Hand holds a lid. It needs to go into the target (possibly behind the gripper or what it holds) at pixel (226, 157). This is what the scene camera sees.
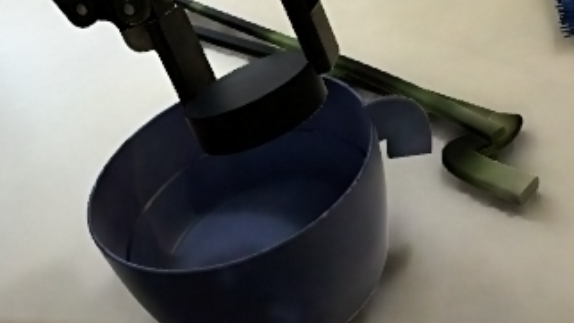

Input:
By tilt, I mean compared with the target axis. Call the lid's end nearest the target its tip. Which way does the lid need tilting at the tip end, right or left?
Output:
Left
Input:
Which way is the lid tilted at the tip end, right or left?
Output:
Right
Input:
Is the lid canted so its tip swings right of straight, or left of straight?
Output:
Right
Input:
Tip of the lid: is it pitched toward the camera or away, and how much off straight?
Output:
Toward, 14.0°
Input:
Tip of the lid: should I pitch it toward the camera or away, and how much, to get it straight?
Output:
Away, 14.0°
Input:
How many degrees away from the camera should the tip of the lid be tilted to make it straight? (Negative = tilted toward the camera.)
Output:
14.0°
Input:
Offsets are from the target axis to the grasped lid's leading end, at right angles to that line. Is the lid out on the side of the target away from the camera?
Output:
Yes
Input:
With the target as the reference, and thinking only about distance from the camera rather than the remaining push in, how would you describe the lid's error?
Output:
Further from the camera than the target
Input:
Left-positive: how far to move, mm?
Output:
17.2 mm
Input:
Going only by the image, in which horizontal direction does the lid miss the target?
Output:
Rightward
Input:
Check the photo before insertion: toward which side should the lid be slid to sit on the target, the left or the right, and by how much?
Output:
The left, 17.2 mm
